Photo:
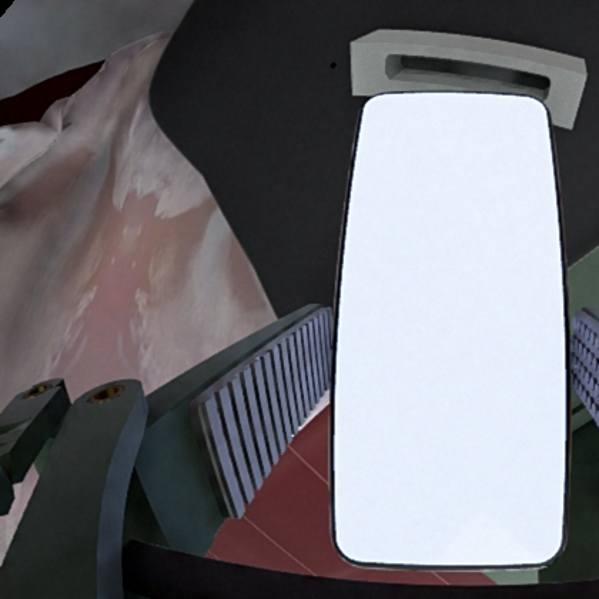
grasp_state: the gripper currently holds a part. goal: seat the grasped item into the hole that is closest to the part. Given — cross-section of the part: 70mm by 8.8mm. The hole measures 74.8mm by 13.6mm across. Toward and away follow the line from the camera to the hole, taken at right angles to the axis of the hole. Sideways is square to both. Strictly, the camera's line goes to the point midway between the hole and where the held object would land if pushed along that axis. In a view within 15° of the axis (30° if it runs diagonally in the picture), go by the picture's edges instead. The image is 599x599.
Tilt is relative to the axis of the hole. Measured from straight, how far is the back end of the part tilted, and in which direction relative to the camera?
16°, away from the camera
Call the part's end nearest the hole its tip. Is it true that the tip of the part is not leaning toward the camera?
No
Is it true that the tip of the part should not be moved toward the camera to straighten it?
Yes
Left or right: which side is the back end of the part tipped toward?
Right
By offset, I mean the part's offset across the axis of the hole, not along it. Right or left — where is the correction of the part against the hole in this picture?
Left
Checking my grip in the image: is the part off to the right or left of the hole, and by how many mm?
Right, 2.6 mm
